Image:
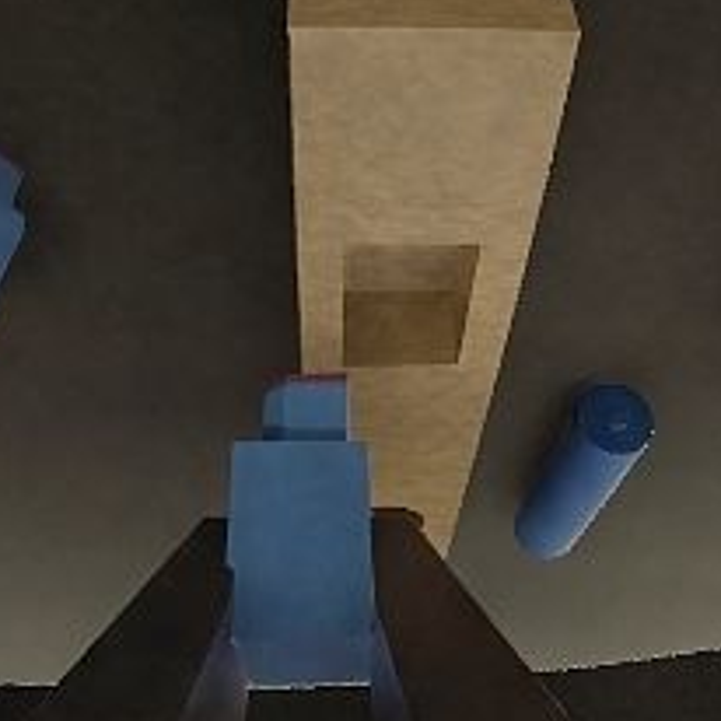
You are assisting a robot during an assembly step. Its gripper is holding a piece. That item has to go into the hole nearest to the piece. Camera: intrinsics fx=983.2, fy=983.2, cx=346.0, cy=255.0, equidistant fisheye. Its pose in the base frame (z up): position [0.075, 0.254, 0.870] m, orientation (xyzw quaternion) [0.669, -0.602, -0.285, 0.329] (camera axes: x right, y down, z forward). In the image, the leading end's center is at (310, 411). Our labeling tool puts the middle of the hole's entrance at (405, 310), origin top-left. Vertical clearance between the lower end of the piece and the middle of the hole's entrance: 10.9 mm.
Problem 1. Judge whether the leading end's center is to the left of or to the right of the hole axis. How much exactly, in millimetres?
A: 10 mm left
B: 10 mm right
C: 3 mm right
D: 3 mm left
A
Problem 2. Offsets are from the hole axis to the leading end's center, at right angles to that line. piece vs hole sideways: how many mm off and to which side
10 mm, left
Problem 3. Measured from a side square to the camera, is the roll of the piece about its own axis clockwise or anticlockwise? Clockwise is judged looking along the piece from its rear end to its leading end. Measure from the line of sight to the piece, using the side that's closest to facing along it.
Anticlockwise
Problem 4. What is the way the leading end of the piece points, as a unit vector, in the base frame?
[0.05, 0.00, -1.00]
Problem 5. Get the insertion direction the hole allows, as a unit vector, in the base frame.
[0.00, 0.00, -1.00]
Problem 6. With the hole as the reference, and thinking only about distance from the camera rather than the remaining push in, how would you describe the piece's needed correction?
Closer to the camera
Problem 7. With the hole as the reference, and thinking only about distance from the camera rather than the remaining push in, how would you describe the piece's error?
Further from the camera than the target
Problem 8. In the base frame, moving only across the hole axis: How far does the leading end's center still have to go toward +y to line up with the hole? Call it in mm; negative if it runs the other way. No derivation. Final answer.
-10
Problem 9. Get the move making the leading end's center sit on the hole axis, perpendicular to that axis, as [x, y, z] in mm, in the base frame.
[4.0, -10.0, 0.0]
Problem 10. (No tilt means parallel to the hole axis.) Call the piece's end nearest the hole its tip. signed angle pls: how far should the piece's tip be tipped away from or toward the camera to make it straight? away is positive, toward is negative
+2.7°
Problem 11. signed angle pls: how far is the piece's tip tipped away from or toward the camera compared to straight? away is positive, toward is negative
-2.7°
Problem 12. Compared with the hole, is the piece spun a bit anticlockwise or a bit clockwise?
anticlockwise
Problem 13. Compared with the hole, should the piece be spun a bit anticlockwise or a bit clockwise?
clockwise
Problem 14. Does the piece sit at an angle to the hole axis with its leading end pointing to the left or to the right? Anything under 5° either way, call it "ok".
ok
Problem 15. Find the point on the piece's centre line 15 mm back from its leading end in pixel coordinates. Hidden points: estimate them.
(308, 547)
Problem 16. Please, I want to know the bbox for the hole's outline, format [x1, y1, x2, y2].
[341, 243, 481, 366]
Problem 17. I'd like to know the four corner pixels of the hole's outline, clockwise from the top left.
(343, 243), (481, 243), (457, 365), (341, 366)
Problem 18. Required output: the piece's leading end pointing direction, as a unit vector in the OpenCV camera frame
[-0.01, -0.81, 0.58]
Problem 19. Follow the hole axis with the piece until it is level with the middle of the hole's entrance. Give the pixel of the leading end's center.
(311, 326)
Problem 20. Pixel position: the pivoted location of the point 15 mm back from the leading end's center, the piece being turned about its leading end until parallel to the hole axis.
(309, 544)
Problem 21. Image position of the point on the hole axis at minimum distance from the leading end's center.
(410, 396)
